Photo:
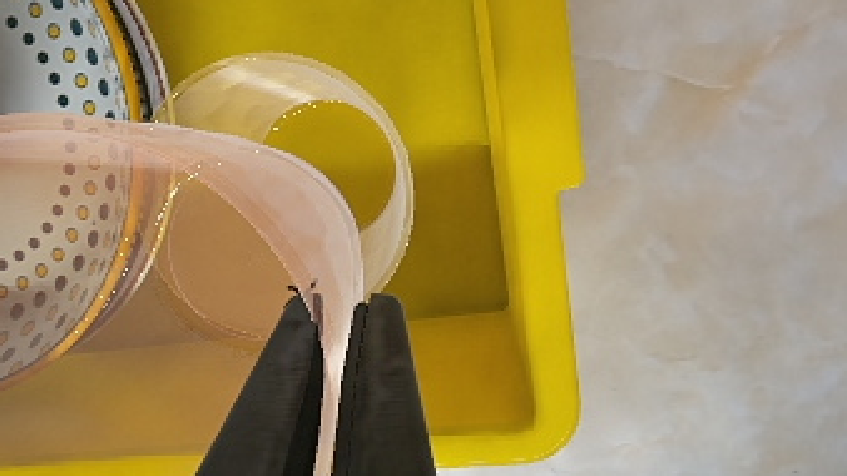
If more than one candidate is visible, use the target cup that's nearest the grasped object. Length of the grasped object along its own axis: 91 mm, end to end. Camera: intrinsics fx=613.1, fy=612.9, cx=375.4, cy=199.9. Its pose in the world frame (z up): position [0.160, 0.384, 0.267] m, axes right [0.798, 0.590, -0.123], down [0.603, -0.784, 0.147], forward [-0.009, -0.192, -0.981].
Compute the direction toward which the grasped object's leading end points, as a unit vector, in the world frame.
[-0.01, 0.01, -1.00]
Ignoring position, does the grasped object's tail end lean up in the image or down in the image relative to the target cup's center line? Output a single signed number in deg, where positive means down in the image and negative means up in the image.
1
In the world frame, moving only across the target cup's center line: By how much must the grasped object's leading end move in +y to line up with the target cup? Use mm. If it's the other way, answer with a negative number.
14.3
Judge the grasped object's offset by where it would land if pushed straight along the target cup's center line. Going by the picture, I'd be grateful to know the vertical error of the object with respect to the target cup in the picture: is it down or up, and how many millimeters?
Down, 15.2 mm
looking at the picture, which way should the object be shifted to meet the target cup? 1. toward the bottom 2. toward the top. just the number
2
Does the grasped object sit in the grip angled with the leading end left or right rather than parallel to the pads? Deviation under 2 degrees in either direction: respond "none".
Right
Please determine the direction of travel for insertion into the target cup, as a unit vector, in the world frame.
[0.00, 0.00, -1.00]
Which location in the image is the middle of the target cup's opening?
(268, 199)
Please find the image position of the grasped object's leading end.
(256, 253)
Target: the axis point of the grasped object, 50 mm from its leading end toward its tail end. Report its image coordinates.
(181, 310)
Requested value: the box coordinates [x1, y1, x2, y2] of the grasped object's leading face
[154, 146, 361, 354]
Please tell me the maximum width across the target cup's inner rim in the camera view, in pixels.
276 px
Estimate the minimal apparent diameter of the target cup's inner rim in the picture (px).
261 px
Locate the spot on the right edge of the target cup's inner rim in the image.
(406, 202)
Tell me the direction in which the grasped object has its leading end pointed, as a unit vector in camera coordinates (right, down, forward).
[0.12, -0.16, 0.98]
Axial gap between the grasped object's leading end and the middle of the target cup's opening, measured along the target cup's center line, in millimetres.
2.8 mm
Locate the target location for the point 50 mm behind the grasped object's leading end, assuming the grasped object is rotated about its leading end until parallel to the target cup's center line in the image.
(181, 308)
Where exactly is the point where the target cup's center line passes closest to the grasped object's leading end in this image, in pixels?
(266, 201)
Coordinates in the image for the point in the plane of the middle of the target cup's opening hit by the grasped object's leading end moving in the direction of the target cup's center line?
(259, 250)
